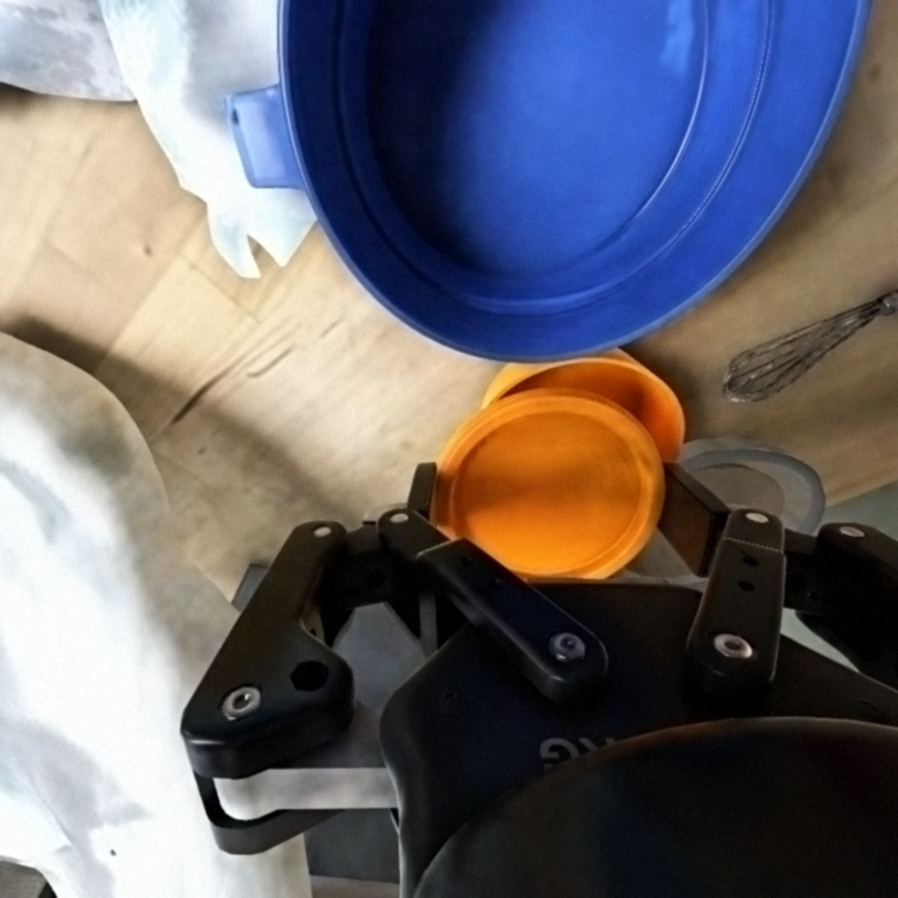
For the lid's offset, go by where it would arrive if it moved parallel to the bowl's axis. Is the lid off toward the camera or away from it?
away
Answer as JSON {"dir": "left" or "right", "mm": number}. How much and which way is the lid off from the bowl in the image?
{"dir": "left", "mm": 13.3}
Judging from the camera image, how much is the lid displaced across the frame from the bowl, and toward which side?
13.3 mm toward the left
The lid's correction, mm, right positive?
13.3 mm
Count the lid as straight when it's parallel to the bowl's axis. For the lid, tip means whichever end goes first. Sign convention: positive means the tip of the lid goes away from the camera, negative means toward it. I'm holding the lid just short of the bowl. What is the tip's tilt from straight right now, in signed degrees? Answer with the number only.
15
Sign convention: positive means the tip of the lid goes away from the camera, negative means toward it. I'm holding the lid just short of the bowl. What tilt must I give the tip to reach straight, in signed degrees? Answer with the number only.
-15
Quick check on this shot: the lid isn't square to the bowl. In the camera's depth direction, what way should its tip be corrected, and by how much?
Toward the camera, 15°
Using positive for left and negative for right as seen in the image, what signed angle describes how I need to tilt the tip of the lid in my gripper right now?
-6°
